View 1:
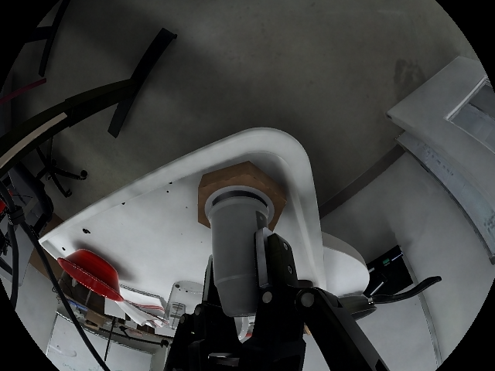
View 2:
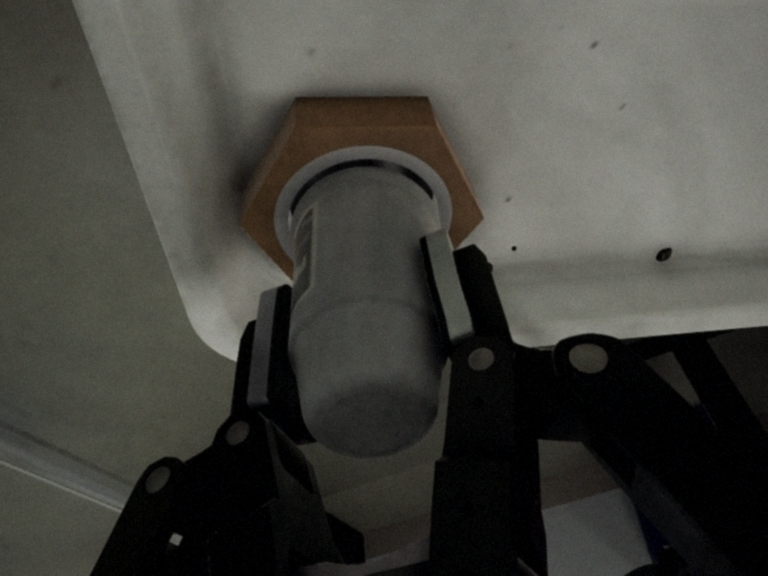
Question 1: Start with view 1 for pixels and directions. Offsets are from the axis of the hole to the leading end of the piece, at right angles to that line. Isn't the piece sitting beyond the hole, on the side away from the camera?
No

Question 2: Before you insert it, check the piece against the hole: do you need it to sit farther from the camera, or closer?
Farther

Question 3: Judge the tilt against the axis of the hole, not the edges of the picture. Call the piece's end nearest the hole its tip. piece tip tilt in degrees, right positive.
-7

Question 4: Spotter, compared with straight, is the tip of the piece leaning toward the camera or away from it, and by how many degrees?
Toward the camera, 6°

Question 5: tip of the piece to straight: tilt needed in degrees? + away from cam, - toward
+6°

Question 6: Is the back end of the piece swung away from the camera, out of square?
Yes

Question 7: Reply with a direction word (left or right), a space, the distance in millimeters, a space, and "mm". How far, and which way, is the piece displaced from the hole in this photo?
left 1 mm
